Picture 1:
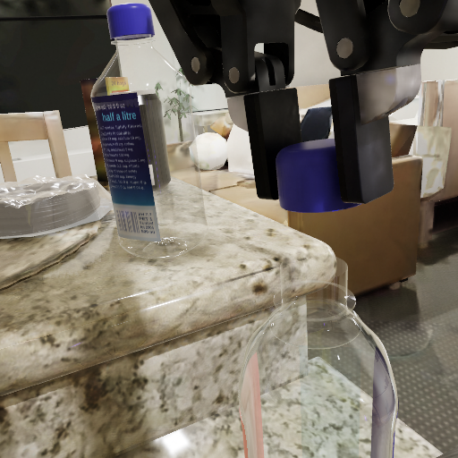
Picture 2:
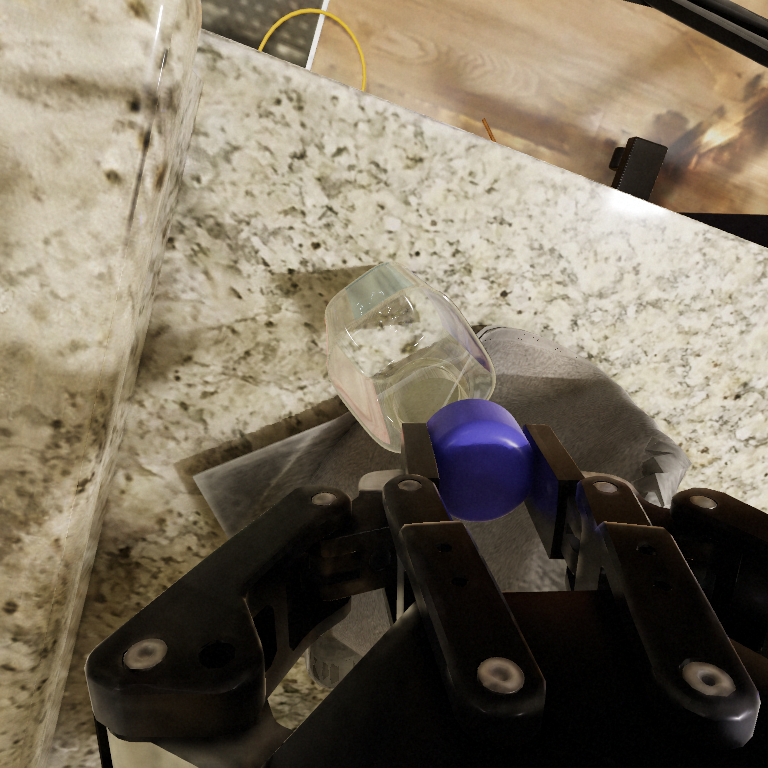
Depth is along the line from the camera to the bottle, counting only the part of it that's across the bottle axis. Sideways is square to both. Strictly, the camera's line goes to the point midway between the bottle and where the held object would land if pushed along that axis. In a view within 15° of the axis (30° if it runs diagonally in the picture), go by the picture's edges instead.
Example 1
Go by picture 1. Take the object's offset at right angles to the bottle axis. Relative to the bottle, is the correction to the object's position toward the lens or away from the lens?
Away from the lens
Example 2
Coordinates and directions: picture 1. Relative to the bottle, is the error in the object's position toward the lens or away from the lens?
Toward the lens
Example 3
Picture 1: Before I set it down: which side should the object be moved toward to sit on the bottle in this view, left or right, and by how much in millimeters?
Left, 4 millimeters
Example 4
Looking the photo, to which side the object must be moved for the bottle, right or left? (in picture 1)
Left
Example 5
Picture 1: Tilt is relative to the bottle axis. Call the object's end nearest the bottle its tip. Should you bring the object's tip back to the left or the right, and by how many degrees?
The left, 4°
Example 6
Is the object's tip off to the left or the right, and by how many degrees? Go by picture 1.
The right, 4°
